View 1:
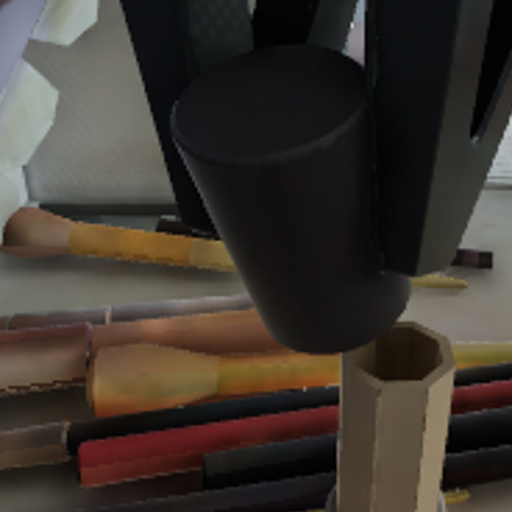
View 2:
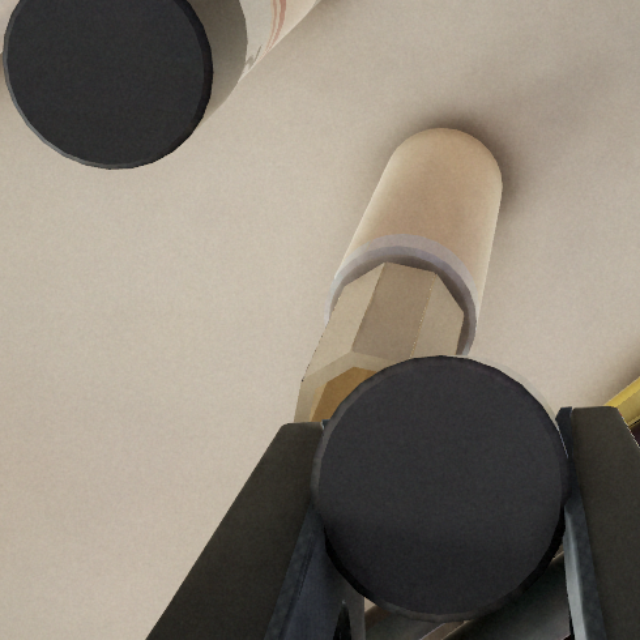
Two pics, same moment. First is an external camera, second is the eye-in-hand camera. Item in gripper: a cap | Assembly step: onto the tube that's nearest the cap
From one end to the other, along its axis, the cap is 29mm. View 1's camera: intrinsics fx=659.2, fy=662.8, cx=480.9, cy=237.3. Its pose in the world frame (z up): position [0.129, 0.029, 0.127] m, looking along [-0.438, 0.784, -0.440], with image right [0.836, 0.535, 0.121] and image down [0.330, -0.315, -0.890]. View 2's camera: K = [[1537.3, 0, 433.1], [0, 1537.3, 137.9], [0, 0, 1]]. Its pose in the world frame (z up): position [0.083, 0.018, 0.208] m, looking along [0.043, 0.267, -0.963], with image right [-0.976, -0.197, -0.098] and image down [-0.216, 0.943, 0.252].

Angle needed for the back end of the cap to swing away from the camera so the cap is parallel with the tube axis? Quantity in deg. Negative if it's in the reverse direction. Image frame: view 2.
+22.3
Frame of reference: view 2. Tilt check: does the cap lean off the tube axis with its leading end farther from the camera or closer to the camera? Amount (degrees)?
Farther, 22.3°
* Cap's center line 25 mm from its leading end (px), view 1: [283, 130]
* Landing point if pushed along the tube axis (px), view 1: [336, 326]
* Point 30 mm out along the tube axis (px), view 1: [418, 110]
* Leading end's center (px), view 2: [461, 460]
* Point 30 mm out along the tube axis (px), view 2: [308, 599]
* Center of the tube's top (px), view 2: [365, 423]
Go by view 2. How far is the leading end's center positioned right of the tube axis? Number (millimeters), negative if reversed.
+9
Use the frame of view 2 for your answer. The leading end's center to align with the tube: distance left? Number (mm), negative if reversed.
+9
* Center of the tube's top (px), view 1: [398, 352]
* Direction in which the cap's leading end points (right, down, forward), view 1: [0.04, 0.68, 0.73]
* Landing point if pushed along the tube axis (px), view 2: [465, 436]
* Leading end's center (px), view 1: [337, 293]
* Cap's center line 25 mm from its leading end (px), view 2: [443, 483]
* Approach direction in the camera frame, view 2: [0.10, -0.25, 0.96]
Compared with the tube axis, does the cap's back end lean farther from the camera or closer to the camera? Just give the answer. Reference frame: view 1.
Closer
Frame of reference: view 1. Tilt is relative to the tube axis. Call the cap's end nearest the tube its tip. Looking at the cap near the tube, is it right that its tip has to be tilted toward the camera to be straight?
Yes
